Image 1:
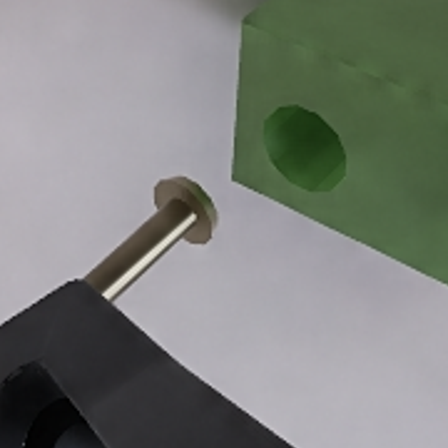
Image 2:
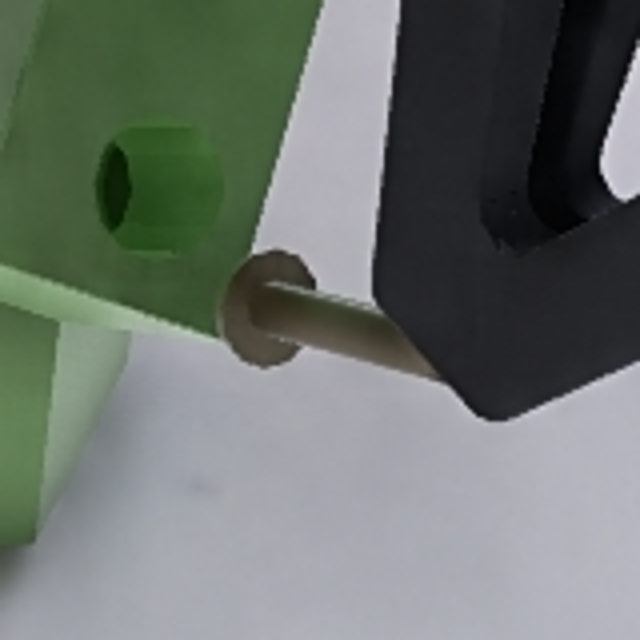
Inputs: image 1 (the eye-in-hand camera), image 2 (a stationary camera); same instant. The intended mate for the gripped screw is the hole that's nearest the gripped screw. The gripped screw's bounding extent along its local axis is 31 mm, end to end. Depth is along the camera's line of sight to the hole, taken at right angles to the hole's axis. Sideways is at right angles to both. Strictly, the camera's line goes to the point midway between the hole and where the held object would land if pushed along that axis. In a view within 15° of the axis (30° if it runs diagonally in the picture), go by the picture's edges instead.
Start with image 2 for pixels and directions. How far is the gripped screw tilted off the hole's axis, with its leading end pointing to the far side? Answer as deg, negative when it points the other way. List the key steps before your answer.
Leading end at (250, 303)
20 mm back along its center line: (397, 340)
If it were straight, that would be at (378, 316)
The difference has a component of 21.8 px to the far side
At about 10.55 px/mm, that's 21.8 / 10.55 = 2.1 mm
Its rear end leans asin(2.1 / 20) = 6° that way, so its leading end points to the near side
So: -6

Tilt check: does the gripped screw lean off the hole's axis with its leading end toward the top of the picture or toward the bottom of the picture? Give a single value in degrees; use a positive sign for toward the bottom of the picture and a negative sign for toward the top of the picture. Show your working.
Leading end at (250, 303)
20 mm back along its center line: (397, 340)
If it were straight, that would be at (378, 316)
The difference has a component of 24.1 px toward the bottom of the picture
At about 12.67 px/mm, that's 24.1 / 12.67 = 1.9 mm
Its rear end leans asin(1.9 / 20) = 5° that way, so its leading end points toward the top of the picture
So: -5

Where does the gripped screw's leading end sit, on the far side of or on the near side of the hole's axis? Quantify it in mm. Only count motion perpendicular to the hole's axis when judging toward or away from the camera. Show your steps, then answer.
Image 2: leading end at (250, 303), hole at (160, 187)
Image 1: leading end at (196, 199), hole at (303, 149)
Let g be the gap along the axis, d the offset away from image 2's camera, and s the offset downward in image 2
s ≈ 9.8 mm
In image 2 it looks 8.0 mm out along the axis: 0.47 g + 0.88 d - 0.04 s = 8.0
In image 1 it looks 15.4 mm out along the axis: 0.7 g + 0.49 d + 0.51 s = 15.4
Solving: g = 13.1 mm, d = 2.6 mm
So: far side, 2.6 mm
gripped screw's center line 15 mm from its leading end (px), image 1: (123, 266)
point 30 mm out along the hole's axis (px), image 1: (176, 268)
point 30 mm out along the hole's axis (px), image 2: (337, 190)
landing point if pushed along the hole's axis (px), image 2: (179, 296)
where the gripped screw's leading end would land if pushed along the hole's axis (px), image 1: (247, 153)

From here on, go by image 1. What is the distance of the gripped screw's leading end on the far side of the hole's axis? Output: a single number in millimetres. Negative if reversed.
9.0

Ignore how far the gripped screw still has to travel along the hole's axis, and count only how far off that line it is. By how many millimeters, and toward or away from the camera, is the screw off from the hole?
9.0 mm away from the camera.
